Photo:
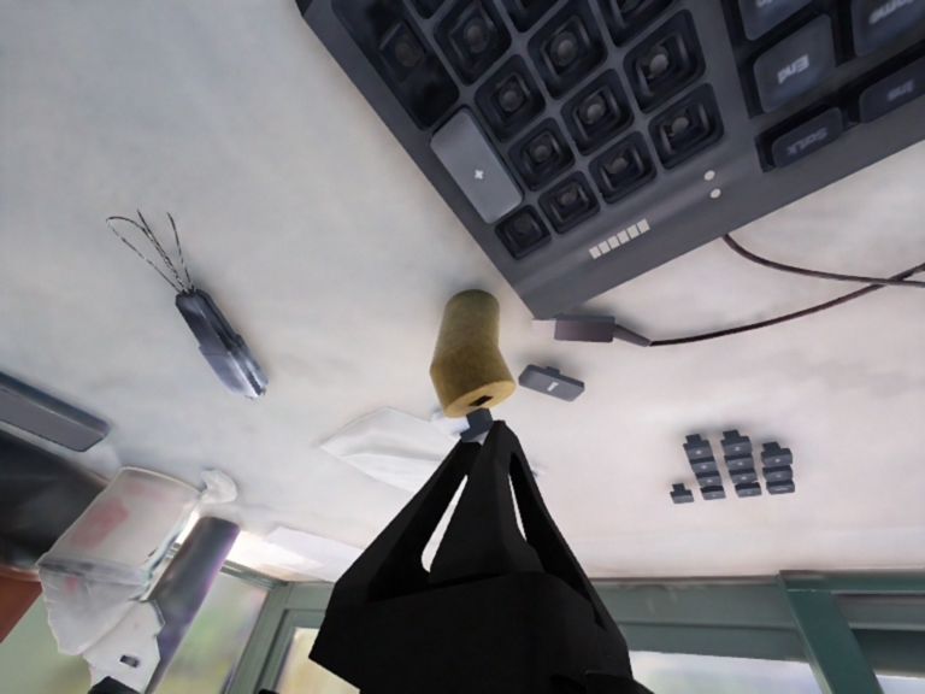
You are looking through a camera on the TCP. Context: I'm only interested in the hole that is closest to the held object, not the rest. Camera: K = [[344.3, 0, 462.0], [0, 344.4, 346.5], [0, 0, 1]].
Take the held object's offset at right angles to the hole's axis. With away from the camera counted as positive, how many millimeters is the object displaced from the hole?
4 mm

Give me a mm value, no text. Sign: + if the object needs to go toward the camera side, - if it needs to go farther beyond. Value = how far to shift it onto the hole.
4

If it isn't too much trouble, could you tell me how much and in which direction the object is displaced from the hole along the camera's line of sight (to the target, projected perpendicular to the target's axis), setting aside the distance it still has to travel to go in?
4 mm away from the camera

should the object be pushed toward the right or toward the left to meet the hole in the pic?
toward the right

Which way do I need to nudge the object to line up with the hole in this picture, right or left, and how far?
Right, 3 mm

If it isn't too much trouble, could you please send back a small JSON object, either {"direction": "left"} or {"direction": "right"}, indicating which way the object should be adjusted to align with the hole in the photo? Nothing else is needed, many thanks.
{"direction": "right"}
